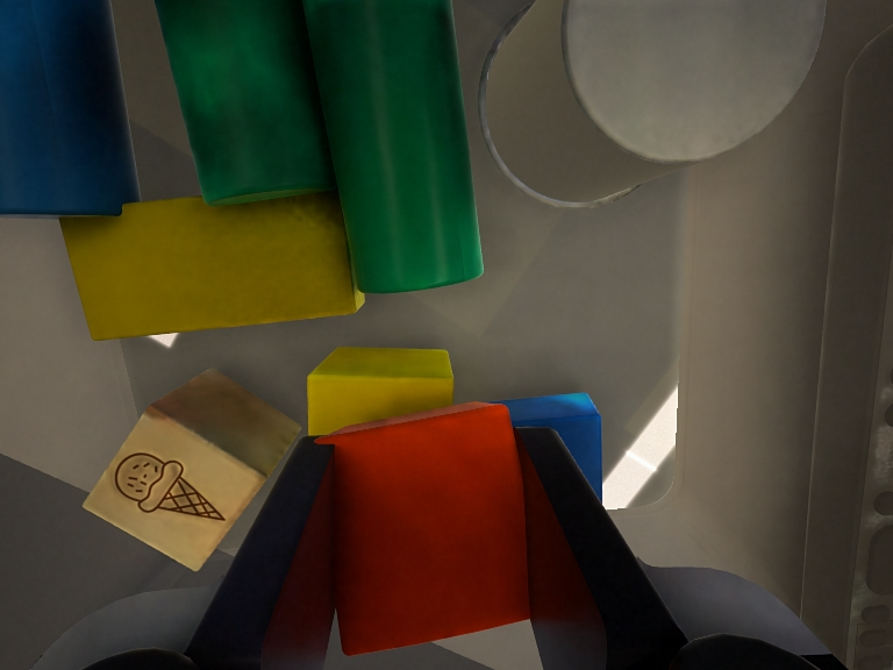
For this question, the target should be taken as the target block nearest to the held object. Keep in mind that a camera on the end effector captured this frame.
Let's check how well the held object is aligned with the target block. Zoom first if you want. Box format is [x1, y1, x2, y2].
[200, 260, 610, 670]
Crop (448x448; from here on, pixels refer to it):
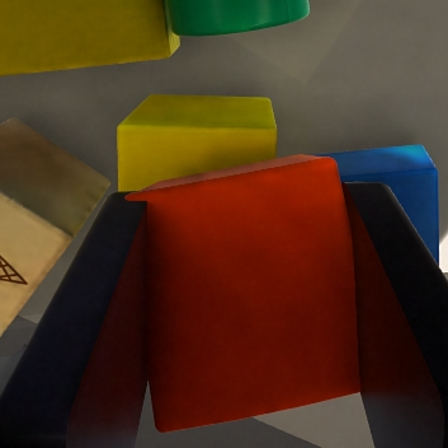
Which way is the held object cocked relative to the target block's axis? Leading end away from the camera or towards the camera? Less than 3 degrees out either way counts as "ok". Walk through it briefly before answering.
If it were straight, the held object would be seen about 31° from end-on
It's seen about 10° from end-on
Its rear end leans 31 - 10 = 21° towards the camera, so its leading end points away from the camera
Answer: Away
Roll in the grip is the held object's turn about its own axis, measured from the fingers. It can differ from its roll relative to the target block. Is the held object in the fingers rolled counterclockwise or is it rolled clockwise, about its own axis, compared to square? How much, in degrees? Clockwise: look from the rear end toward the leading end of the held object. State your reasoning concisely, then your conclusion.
Across its leading end, its midline runs from (167, 264) to (320, 233)
Square in the fingers, that would run from (166, 250) to (322, 247)
So it's rolled about 10° counterclockwise
Answer: Counterclockwise, 10 degrees
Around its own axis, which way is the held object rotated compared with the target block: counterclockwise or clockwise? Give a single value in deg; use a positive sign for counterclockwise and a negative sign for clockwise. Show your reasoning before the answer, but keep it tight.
Across its leading end, its midline runs from (167, 264) to (320, 233)
Matched to the target block, that would run from (166, 246) to (322, 250)
So it's rolled about 12° counterclockwise
Answer: 12
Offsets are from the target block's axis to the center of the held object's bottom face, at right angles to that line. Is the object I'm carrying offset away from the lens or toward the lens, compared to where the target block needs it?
It's offset away from the lens.
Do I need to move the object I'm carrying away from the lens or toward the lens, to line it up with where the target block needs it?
I need to move it toward the lens.
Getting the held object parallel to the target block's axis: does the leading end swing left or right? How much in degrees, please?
Left, 3 degrees
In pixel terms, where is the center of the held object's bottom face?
(244, 248)
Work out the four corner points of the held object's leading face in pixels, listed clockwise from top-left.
(155, 181), (305, 152), (337, 318), (180, 351)
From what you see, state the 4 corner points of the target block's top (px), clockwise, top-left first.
(114, 125), (277, 130), (270, 270), (118, 267)
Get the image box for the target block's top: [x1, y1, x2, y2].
[114, 125, 277, 270]
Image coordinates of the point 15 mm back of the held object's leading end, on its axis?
(243, 266)
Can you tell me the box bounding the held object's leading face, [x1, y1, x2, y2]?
[155, 152, 337, 351]
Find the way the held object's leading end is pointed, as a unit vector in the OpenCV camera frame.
[-0.03, 0.15, 0.99]
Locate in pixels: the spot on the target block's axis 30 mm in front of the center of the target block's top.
(172, 300)
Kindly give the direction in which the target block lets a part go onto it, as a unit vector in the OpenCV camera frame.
[-0.04, -0.21, 0.98]
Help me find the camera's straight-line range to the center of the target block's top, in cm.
10.0 cm
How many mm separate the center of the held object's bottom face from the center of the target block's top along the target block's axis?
7.3 mm
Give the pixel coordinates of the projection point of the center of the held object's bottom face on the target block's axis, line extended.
(191, 219)
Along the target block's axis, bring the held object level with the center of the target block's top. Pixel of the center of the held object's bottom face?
(245, 228)
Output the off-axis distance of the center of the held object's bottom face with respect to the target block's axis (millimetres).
11.4 mm
